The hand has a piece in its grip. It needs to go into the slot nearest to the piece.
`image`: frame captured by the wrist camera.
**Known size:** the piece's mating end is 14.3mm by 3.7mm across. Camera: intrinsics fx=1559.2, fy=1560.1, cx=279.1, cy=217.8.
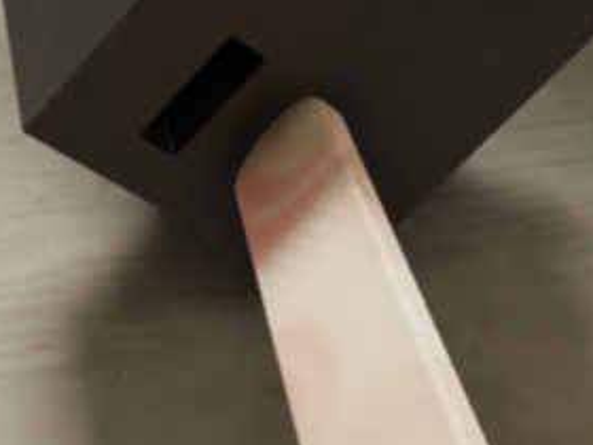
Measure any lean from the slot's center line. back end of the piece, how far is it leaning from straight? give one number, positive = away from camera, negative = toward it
-14°
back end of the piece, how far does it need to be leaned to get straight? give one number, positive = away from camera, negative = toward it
+14°
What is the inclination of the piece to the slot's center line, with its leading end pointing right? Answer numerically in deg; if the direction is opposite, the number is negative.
1
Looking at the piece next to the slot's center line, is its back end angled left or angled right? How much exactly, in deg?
1 degree left
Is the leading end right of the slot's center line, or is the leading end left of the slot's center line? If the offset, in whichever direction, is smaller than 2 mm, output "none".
right
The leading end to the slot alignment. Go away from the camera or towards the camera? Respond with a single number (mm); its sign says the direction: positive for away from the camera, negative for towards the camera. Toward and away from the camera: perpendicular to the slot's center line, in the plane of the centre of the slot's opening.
-7.0
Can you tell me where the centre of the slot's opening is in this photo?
(202, 97)
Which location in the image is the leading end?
(281, 134)
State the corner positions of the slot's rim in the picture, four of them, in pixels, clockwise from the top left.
(231, 35), (267, 59), (174, 157), (137, 136)
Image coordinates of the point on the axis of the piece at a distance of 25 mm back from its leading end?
(314, 234)
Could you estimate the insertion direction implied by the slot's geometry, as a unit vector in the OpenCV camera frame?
[-0.21, -0.62, 0.76]
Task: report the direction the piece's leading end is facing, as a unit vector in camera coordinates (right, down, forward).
[-0.13, -0.44, 0.89]
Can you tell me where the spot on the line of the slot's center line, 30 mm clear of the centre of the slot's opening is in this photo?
(256, 274)
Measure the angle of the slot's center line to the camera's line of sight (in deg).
36
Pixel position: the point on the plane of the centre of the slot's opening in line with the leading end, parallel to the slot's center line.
(278, 125)
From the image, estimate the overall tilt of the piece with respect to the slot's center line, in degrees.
14
